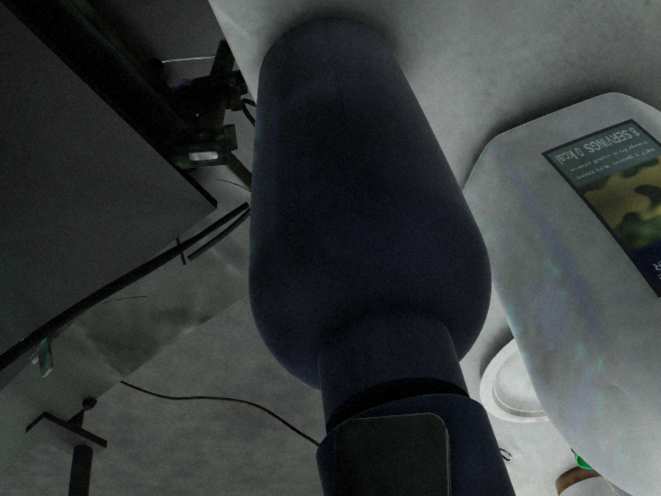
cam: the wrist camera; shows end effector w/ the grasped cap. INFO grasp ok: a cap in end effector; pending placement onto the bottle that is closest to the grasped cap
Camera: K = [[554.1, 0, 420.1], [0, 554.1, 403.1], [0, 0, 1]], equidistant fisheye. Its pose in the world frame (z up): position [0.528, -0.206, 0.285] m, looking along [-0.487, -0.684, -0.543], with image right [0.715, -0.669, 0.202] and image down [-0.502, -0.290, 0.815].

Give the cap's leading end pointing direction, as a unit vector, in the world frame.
[0.04, 0.14, -0.99]
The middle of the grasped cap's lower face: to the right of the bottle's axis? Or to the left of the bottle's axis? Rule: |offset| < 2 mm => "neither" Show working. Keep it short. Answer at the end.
Leading end at (401, 437), bottle at (400, 423)
Gap along the axis ≈ 4.1 mm
Pushed straight on, it lands at (398, 422)
Its miss has a component of 1.5 px to the left
Scale that way ≈ 4.09 px/mm
Offset = 1.5 / 4.09 = 0.4 mm
Final answer: neither
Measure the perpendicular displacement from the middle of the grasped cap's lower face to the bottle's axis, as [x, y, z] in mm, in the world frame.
[0.1, -0.5, 0.0]
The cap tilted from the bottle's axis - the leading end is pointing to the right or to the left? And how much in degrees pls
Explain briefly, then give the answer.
Leading end at (401, 437)
10 mm back along its center line: (412, 475)
If it were straight, that would be at (409, 473)
The difference has a component of 2.5 px to the right
At about 4.3 px/mm, that's 2.5 / 4.3 = 0.6 mm
Its tail end leans asin(0.6 / 10) = 3° that way, so its leading end points to the left
Final answer: 3° left
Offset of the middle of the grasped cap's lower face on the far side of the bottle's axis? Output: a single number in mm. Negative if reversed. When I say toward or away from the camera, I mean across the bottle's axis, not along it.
-0.4
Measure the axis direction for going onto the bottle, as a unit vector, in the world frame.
[0.00, 0.00, -1.00]
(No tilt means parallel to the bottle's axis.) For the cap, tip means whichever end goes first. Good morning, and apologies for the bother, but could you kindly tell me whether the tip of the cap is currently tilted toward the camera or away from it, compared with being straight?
Toward
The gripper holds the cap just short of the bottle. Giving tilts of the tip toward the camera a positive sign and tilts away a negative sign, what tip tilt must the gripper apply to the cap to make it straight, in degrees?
-8°
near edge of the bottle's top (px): (390, 379)
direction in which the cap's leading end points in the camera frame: [-0.27, -0.87, 0.42]
